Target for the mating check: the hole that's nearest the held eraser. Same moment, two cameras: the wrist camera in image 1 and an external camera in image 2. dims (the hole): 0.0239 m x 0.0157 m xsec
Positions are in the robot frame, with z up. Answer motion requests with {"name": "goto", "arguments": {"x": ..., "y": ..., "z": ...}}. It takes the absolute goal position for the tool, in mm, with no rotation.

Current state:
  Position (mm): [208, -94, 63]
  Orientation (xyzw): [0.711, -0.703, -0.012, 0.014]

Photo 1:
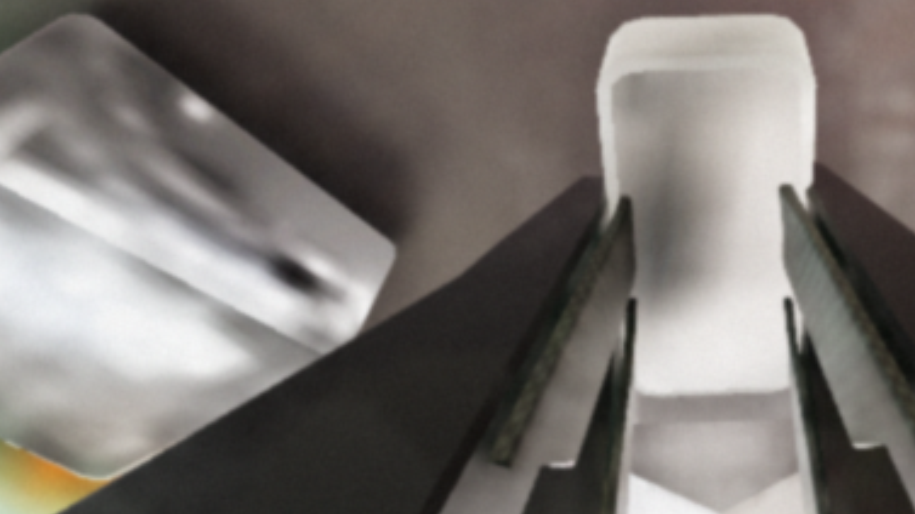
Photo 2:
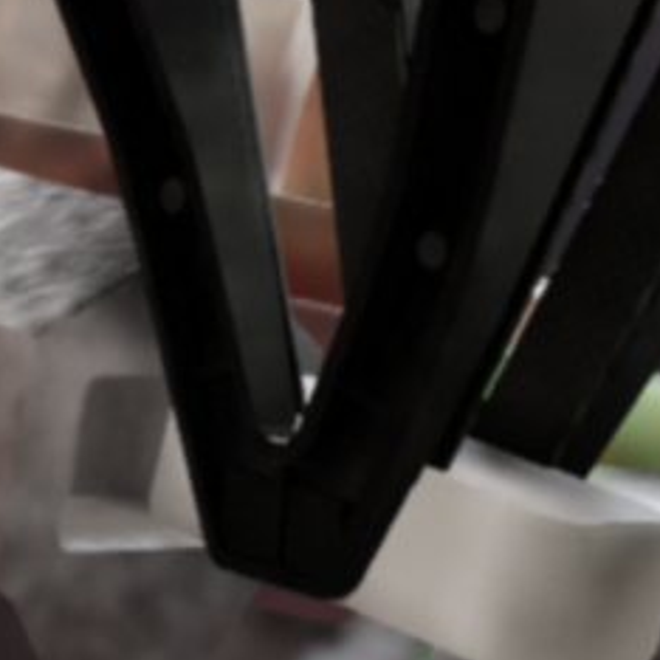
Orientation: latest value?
[0.711, -0.703, -0.012, 0.014]

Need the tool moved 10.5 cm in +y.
{"name": "goto", "arguments": {"x": 208, "y": 11, "z": 63}}
